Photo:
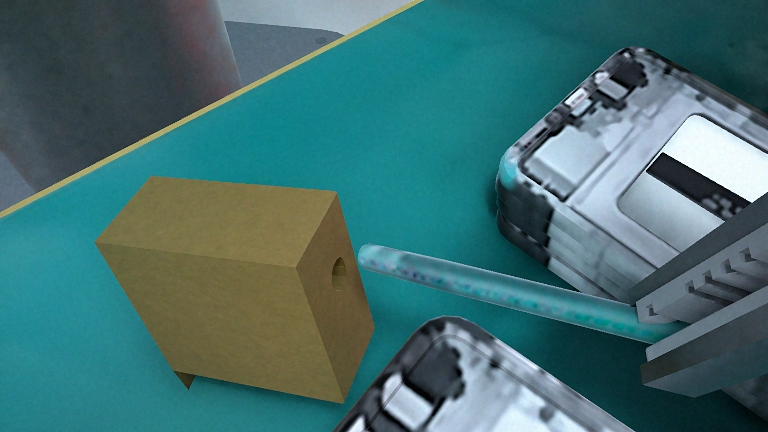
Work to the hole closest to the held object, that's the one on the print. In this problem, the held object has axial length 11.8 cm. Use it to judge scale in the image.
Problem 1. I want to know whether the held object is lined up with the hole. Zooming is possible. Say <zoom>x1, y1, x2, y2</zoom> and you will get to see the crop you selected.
<zoom>220, 110, 510, 400</zoom>
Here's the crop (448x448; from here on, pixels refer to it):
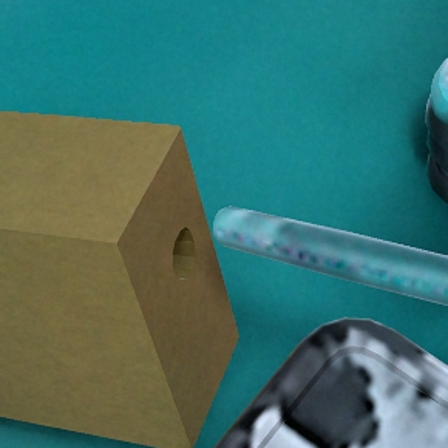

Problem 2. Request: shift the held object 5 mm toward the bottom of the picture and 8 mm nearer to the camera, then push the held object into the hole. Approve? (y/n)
No. That move goes the wrong way. Swing the held object's rear end 7° toward the top of the picture and 3° nearer to the camera, pivoting on its leading end. Shift the held object 5 mm toward the bottom of the picture and 8 mm further from the camera. Then push it straight in.
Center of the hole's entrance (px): (184, 254)
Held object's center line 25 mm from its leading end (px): (391, 267)
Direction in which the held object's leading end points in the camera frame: [-0.93, -0.21, 0.31]
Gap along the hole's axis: 8 mm
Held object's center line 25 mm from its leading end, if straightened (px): (393, 245)
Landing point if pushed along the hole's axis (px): (165, 218)
